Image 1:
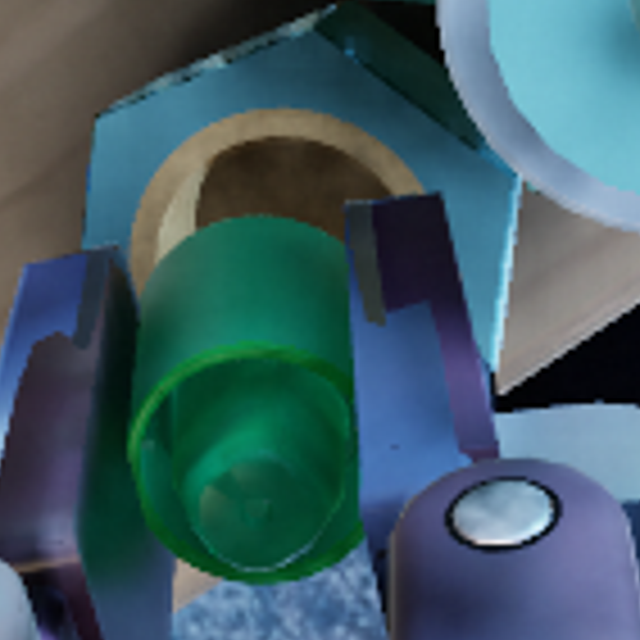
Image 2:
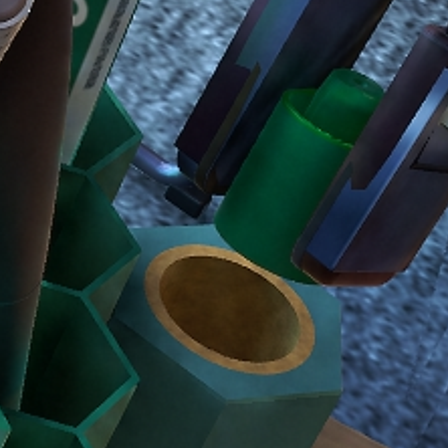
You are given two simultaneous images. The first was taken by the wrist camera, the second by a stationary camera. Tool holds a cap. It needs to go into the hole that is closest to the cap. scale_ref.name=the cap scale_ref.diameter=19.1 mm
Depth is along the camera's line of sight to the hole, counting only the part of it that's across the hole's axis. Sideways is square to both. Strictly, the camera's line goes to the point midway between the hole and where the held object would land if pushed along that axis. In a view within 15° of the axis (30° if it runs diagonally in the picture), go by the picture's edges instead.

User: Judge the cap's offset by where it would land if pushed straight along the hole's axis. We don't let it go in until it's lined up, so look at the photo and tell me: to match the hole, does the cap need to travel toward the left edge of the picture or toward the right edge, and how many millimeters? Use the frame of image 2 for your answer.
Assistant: Toward the left edge, 2 mm
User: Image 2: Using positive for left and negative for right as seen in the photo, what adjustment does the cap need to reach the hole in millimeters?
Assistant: +2 mm
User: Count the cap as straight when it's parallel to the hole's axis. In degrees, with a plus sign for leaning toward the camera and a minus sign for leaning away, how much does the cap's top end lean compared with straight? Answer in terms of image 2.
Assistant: -13°
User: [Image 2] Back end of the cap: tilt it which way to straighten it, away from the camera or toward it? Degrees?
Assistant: Toward the camera, 13°
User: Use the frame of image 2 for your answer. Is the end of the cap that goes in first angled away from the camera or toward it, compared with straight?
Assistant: toward
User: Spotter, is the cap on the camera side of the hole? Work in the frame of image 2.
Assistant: No
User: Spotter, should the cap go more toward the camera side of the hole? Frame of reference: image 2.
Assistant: Yes
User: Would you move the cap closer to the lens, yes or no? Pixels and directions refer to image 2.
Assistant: Yes
